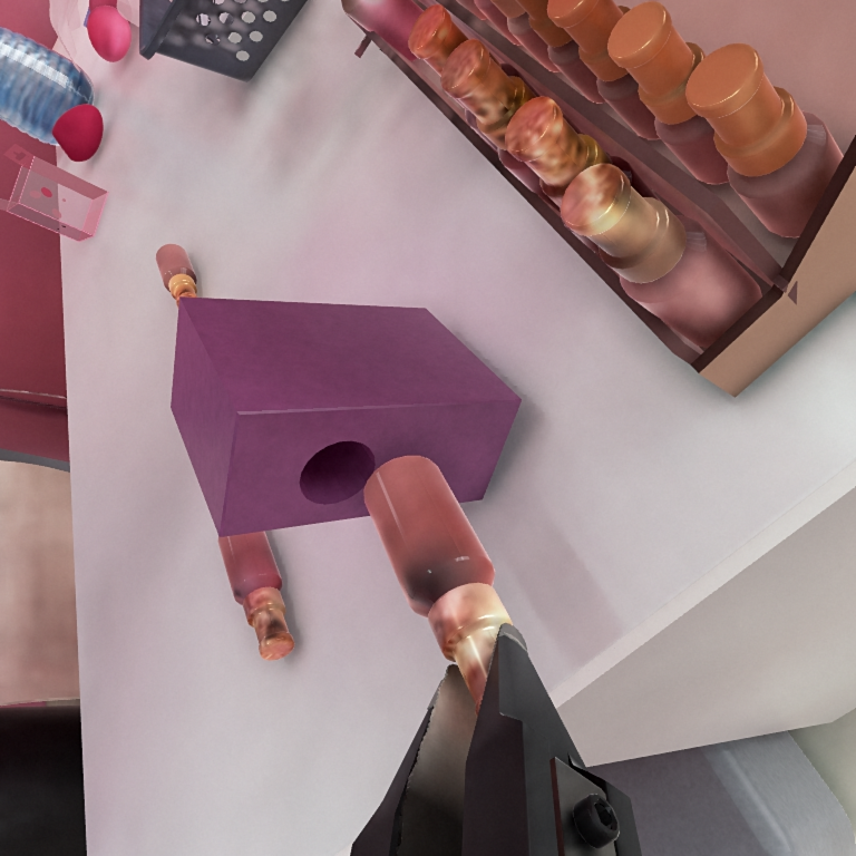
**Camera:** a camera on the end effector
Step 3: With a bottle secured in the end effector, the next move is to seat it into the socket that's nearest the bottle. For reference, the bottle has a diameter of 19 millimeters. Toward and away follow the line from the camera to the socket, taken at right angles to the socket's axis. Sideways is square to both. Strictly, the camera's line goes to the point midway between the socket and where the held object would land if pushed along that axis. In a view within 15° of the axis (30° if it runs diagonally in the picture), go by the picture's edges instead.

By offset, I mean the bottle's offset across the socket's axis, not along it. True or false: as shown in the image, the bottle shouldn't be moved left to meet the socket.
False

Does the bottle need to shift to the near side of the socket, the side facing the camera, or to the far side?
far

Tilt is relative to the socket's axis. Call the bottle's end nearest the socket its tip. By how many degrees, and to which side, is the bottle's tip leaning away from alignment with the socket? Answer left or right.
7 degrees, right

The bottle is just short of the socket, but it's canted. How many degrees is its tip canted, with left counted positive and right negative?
-7°

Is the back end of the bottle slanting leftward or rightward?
It slants leftward.
